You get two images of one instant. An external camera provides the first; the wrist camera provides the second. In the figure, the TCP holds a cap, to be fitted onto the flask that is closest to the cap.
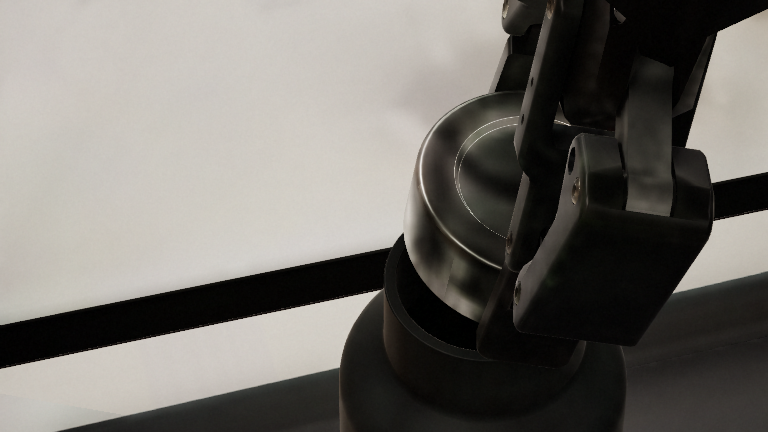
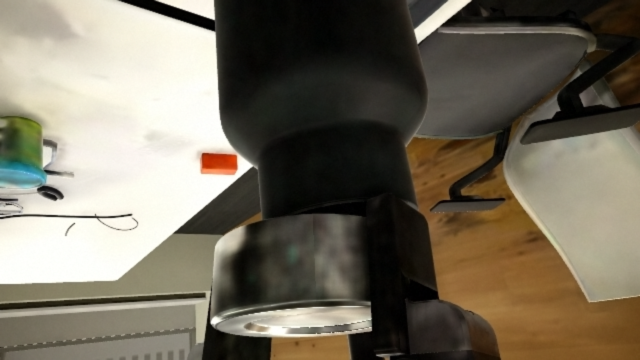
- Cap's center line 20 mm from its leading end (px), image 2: (314, 317)
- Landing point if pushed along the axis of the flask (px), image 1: (520, 258)
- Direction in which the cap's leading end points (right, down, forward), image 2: [-0.05, -0.89, 0.45]
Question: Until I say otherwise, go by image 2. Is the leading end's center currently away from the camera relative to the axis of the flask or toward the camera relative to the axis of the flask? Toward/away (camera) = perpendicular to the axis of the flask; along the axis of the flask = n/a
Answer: Toward
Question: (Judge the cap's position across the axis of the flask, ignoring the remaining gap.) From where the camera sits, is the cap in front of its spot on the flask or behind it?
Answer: in front
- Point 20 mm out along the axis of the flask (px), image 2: (350, 288)
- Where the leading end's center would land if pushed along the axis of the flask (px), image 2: (309, 225)
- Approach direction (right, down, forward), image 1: [0.00, 0.64, 0.77]
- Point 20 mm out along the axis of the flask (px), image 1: (489, 224)
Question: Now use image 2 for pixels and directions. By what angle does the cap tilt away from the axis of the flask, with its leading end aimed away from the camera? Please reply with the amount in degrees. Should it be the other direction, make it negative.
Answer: +7
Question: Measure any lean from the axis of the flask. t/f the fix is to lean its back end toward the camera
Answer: false
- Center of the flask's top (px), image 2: (340, 223)
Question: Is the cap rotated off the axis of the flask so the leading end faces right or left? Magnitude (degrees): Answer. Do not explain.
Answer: Right, 4°
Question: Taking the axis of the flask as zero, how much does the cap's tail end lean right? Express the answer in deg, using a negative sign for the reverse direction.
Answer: -4
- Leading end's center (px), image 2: (311, 248)
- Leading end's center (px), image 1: (522, 238)
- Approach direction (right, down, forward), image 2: [-0.13, -0.93, 0.34]
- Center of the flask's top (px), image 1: (487, 278)
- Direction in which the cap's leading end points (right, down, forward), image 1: [-0.14, 0.62, 0.77]
